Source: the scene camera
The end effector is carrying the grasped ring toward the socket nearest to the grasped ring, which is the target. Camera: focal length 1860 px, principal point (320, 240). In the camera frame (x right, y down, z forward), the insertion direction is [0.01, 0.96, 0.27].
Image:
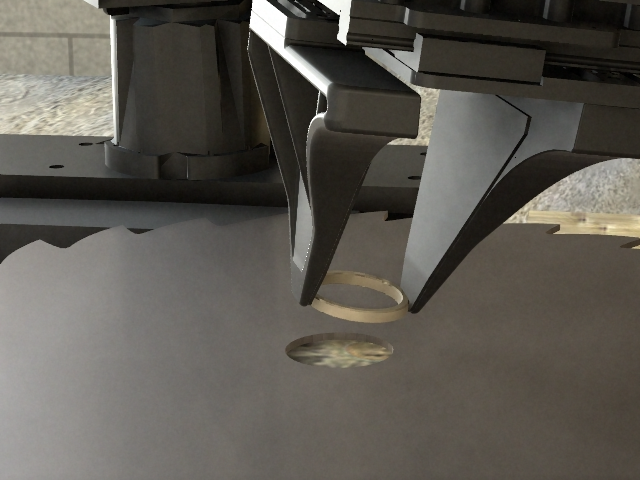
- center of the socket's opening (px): (339, 349)
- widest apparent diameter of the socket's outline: 108 px
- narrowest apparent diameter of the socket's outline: 35 px
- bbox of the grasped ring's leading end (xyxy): [301, 280, 407, 323]
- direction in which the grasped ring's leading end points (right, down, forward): [-0.15, 0.93, 0.33]
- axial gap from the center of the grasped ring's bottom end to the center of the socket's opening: 12.8 mm
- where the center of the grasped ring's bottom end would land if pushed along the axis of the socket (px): (355, 344)
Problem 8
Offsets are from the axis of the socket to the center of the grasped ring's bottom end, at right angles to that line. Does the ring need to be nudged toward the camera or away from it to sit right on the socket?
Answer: Toward it
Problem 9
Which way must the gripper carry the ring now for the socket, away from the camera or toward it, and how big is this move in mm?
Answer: Toward the camera, 4.3 mm.
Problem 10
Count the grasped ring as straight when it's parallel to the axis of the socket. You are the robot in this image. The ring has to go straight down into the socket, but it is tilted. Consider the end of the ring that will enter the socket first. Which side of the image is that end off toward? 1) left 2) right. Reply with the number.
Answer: 1
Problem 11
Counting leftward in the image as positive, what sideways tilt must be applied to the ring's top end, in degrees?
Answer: 9.4°
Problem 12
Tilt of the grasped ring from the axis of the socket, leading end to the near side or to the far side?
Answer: far side
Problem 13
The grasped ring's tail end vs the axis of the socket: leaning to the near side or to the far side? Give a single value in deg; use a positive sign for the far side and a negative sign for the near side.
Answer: -3.8
